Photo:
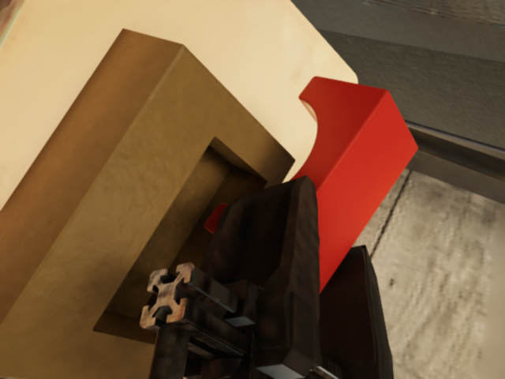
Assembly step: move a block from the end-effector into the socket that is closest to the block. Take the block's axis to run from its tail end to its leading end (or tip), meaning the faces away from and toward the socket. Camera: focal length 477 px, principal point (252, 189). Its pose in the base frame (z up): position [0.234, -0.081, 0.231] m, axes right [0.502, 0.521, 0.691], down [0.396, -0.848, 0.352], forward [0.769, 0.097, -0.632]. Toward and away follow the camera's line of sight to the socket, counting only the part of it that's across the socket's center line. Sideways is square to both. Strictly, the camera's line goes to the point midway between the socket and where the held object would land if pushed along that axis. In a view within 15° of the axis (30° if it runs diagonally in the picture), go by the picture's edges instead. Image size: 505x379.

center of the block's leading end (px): (281, 171)
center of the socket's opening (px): (189, 248)
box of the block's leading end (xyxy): [201, 74, 348, 263]
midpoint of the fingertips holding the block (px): (304, 224)
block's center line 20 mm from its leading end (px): (324, 191)
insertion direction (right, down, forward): [-0.69, -0.35, 0.63]
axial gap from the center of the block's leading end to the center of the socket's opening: 4.2 mm
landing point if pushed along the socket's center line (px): (272, 167)
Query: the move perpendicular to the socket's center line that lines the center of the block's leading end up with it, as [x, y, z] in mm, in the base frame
[-14.4, -36.9, 0.0]
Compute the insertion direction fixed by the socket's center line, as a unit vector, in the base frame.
[0.00, 0.00, -1.00]
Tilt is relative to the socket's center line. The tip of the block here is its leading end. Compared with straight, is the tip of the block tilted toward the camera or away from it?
The tip is tilted 7° away from the camera.
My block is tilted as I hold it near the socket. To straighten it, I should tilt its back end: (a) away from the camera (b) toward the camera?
a
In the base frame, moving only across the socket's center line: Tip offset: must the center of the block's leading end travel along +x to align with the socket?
no
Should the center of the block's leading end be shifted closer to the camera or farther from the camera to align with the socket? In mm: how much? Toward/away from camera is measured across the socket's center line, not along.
16.6 mm closer
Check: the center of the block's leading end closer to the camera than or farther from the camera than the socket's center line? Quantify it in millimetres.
16.6 mm farther
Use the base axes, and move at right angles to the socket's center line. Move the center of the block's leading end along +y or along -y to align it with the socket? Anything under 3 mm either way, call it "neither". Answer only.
-y
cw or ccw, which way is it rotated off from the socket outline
cw
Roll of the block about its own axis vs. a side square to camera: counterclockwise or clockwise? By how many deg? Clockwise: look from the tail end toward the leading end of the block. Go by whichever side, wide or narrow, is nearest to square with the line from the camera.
17° clockwise
